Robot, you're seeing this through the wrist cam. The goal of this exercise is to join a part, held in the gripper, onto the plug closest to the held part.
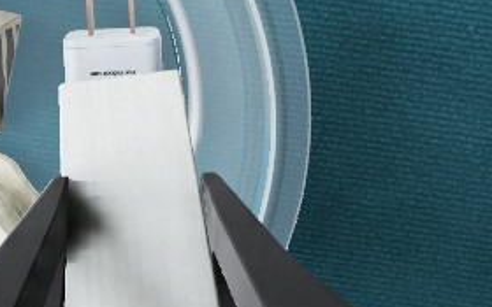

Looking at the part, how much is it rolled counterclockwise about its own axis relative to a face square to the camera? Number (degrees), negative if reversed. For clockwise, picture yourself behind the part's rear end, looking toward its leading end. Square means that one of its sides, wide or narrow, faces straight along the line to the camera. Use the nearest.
6.7
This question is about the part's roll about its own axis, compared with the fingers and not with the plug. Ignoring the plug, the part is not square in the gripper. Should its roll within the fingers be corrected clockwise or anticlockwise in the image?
Clockwise
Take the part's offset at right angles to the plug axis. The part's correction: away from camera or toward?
Toward the camera.
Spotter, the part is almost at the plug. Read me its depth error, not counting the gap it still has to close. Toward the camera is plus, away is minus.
-1.9 mm
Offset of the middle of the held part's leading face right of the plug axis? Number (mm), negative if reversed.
4.6
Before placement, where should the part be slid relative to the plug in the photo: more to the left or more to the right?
It should be slid more to the left.
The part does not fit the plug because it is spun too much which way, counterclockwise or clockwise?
counterclockwise
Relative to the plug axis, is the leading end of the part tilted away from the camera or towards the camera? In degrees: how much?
3.8 degrees towards
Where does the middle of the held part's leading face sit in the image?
(130, 158)
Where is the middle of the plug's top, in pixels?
(114, 111)
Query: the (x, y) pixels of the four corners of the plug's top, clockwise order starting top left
(65, 40), (156, 36), (162, 178), (75, 181)
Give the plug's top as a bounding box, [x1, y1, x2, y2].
[65, 36, 162, 181]
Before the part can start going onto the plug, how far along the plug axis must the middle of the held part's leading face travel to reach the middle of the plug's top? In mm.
28.8 mm
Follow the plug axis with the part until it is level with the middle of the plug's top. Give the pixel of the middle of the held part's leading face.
(130, 117)
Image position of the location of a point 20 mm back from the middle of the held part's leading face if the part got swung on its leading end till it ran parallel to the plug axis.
(130, 200)
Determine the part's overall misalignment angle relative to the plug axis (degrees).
3.9
